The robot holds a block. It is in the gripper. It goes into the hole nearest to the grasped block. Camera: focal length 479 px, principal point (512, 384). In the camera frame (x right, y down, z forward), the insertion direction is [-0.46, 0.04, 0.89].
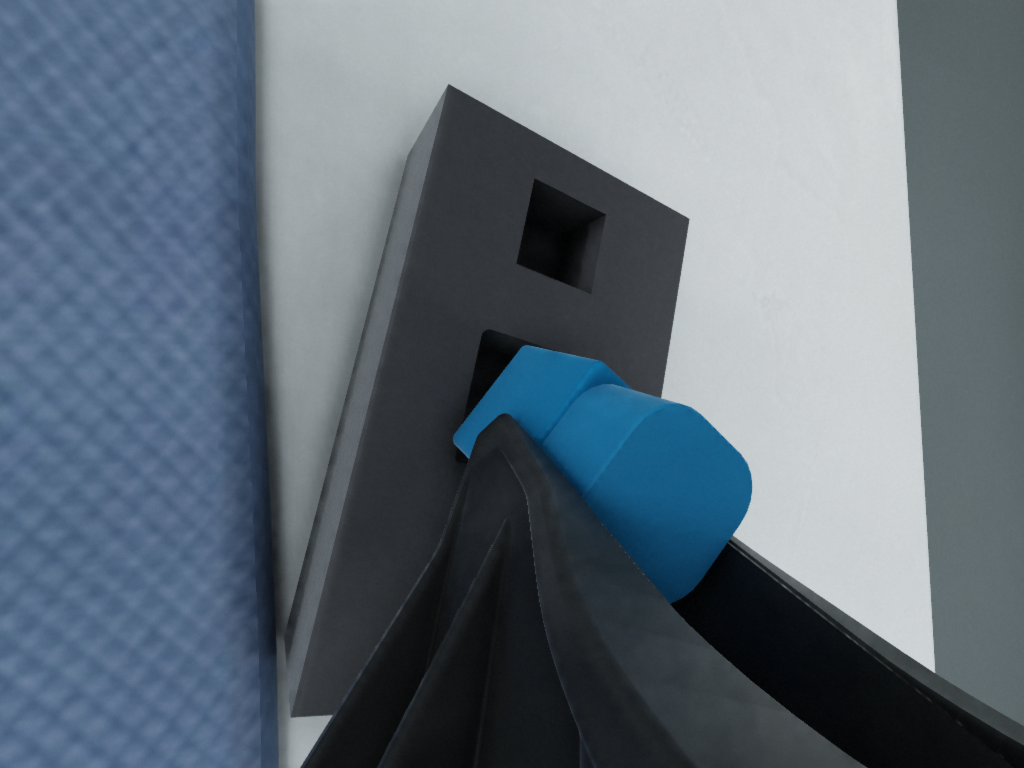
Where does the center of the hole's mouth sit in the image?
(529, 410)
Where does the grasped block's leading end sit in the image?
(532, 425)
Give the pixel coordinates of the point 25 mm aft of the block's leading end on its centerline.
(574, 450)
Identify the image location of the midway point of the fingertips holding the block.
(555, 447)
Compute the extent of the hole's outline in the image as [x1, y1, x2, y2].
[453, 326, 594, 486]
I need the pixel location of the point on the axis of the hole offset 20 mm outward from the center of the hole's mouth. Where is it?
(568, 410)
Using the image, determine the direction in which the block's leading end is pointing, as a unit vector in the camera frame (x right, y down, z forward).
[-0.34, -0.14, 0.93]
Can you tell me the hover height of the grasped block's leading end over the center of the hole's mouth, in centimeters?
0.57
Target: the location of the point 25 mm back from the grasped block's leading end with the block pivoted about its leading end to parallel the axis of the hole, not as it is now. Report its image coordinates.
(587, 430)
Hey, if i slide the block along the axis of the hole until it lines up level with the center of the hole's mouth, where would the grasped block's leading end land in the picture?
(522, 425)
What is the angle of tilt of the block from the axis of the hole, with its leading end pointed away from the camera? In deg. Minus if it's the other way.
6
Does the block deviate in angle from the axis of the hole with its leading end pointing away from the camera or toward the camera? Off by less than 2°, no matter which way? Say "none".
away
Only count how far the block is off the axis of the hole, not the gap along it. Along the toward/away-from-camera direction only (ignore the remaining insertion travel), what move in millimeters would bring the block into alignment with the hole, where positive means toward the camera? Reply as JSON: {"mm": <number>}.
{"mm": -2.1}
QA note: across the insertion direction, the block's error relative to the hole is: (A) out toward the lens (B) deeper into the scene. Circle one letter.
A
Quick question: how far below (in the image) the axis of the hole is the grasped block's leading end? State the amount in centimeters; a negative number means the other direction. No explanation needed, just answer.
0.44
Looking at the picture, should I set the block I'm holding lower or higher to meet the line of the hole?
higher
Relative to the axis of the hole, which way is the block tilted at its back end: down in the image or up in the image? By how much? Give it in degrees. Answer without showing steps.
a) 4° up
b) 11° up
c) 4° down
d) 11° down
d
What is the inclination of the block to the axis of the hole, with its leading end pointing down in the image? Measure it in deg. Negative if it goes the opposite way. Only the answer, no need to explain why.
-11
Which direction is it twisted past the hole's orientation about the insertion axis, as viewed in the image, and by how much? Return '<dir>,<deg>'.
clockwise,23
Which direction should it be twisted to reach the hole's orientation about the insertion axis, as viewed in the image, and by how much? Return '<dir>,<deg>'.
counterclockwise,23
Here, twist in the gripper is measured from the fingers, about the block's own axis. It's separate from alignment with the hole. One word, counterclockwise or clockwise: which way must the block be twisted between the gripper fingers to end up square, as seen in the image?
counterclockwise
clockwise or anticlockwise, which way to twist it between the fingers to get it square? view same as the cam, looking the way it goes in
anticlockwise
